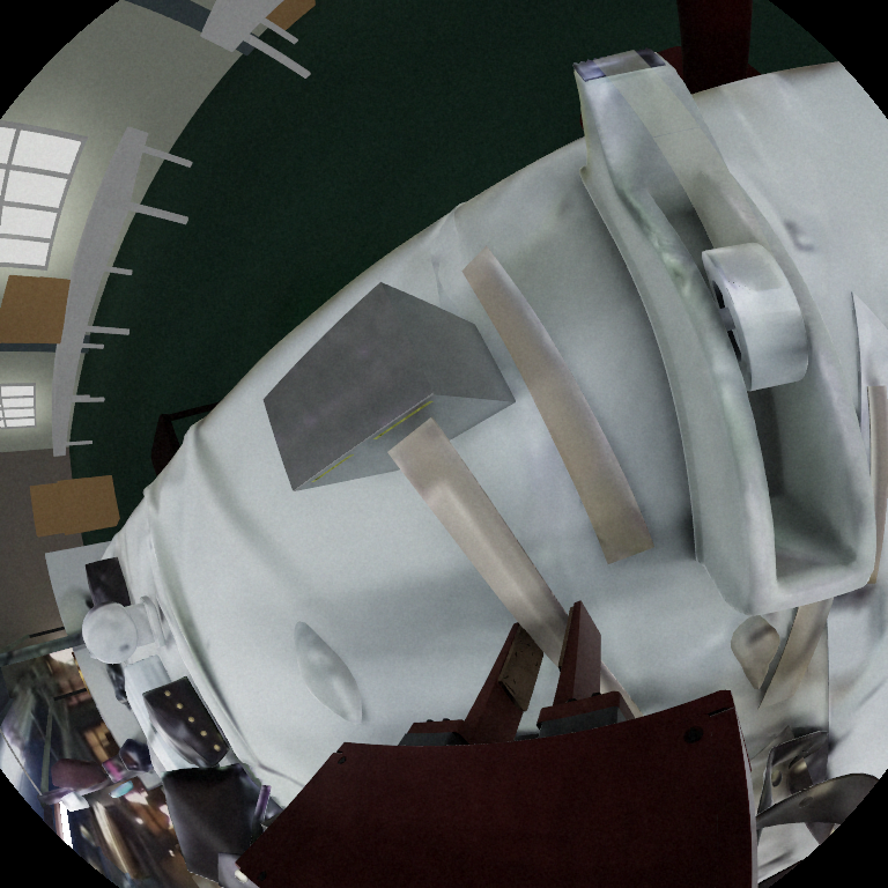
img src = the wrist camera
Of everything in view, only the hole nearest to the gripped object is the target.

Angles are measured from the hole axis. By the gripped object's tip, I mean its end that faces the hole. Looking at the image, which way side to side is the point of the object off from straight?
Left
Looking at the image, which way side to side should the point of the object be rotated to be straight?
Right
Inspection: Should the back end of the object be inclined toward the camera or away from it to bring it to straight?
The back end should be inclined 15° toward the camera.
